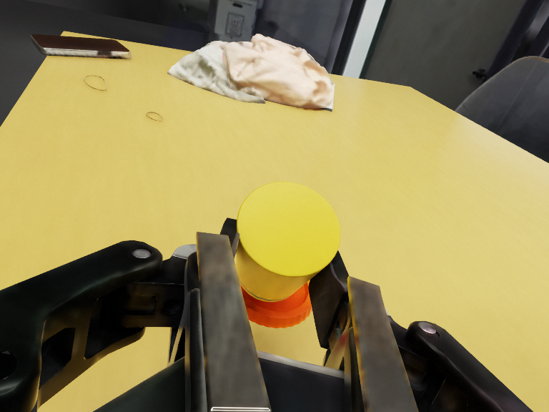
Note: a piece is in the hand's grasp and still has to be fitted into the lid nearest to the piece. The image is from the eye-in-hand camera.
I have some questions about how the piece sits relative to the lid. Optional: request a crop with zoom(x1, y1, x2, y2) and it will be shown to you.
zoom(180, 140, 400, 360)
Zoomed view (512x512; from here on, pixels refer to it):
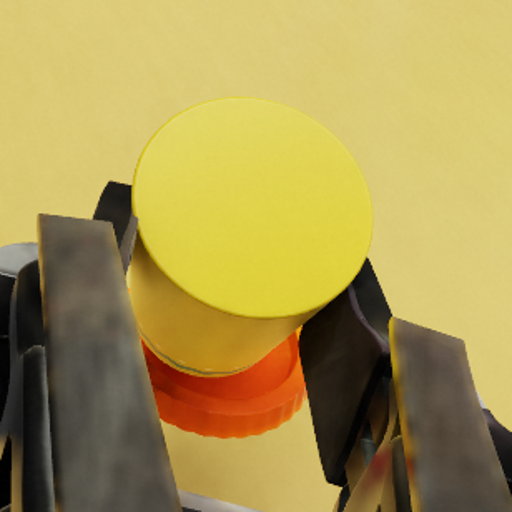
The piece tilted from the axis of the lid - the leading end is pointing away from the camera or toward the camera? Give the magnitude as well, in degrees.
24.8 deg away
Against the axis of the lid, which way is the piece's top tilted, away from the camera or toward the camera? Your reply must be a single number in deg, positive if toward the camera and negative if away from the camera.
24.8
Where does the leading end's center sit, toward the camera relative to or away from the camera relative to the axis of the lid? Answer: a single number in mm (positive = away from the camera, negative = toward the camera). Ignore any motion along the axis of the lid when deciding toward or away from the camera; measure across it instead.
-6
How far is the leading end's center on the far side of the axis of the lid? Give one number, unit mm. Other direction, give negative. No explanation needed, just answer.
-6
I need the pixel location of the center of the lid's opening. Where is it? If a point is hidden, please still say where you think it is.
(218, 329)
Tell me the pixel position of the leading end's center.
(207, 299)
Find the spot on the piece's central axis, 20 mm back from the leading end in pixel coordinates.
(224, 264)
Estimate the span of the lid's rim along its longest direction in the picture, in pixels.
166
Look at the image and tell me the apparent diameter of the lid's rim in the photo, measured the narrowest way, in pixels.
120
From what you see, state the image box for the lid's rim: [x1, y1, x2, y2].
[137, 272, 297, 396]
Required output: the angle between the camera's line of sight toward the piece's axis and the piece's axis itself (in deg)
22.4
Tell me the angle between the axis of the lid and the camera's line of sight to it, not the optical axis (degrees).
45.2
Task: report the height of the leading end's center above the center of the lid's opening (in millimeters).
14
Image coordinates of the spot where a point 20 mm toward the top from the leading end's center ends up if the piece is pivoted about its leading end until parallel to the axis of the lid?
(228, 230)
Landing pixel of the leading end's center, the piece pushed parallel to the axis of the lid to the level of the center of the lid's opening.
(195, 342)
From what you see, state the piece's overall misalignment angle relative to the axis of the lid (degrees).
25.0
